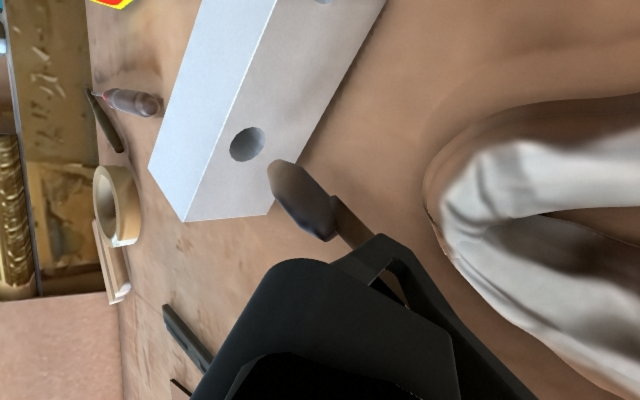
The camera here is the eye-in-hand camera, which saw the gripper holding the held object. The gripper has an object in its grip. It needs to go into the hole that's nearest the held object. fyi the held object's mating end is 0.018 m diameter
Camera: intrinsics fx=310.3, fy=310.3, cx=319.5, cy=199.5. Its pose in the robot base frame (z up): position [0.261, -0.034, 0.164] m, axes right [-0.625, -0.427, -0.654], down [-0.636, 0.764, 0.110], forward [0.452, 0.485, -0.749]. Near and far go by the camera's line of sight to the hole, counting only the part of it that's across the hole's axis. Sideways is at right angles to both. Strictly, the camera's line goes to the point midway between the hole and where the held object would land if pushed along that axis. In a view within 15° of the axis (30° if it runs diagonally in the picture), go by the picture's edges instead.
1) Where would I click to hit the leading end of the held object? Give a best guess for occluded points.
(275, 167)

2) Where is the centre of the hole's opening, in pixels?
(248, 144)

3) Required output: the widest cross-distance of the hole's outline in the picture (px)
41 px

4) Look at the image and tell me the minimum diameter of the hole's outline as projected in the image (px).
29 px

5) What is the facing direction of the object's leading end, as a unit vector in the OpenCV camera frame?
[-0.63, -0.66, 0.42]

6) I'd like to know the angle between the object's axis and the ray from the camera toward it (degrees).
55.5 degrees

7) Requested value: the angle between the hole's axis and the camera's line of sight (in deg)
47.1 degrees

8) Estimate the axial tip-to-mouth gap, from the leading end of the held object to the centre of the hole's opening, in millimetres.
17.4 mm

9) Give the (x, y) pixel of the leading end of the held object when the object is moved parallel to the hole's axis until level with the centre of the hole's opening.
(254, 145)

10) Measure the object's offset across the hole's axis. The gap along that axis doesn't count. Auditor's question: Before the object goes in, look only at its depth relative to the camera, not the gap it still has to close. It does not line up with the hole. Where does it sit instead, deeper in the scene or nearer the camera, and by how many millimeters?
Deeper in the scene, 3.1 mm

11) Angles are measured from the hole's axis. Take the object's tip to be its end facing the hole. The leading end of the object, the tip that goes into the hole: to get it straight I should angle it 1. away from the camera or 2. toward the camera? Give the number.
1

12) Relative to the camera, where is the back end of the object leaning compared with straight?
Away from the camera

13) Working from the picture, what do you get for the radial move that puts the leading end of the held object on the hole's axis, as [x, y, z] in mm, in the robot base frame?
[0.0, -0.1, 3.7]

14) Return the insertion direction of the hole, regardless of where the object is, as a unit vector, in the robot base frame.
[1.00, 0.00, 0.00]

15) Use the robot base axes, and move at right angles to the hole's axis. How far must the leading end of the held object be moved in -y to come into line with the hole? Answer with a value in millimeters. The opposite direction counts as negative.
0.1

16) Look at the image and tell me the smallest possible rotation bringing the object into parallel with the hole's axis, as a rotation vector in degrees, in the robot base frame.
[0, 2, 2]
